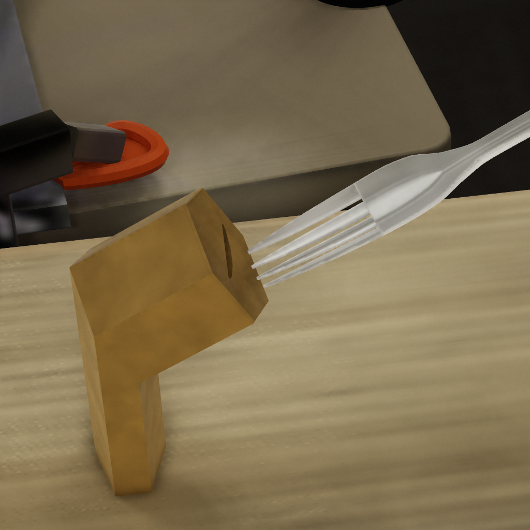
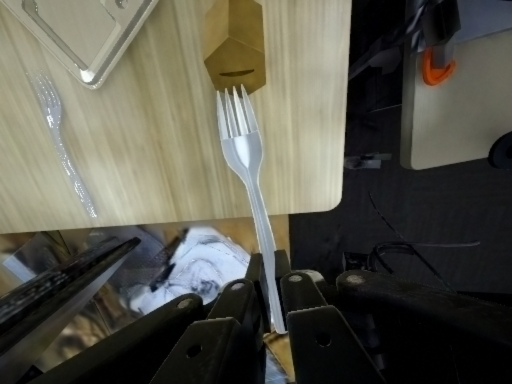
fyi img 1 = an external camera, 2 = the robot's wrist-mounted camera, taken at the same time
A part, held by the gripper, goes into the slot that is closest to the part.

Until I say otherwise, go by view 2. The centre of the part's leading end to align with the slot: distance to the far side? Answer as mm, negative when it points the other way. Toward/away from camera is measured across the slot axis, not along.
-6.2
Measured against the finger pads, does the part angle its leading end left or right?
Left
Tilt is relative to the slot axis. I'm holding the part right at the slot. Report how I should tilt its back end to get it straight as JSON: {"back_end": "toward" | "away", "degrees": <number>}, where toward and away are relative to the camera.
{"back_end": "toward", "degrees": 6}
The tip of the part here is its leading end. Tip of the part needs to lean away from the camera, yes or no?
Yes
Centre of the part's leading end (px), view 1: x=253, y=272
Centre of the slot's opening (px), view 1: x=228, y=253
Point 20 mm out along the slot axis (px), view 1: x=290, y=220
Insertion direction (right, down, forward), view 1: [-0.85, 0.45, 0.28]
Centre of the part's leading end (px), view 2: x=229, y=87
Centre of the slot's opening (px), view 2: x=237, y=73
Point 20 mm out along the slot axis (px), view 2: x=237, y=99
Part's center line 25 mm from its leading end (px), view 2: x=237, y=120
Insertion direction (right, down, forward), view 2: [-0.03, -0.98, 0.21]
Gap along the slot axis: 4.5 mm
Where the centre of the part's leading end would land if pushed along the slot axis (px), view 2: x=229, y=81
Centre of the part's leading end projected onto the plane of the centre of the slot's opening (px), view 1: x=239, y=279
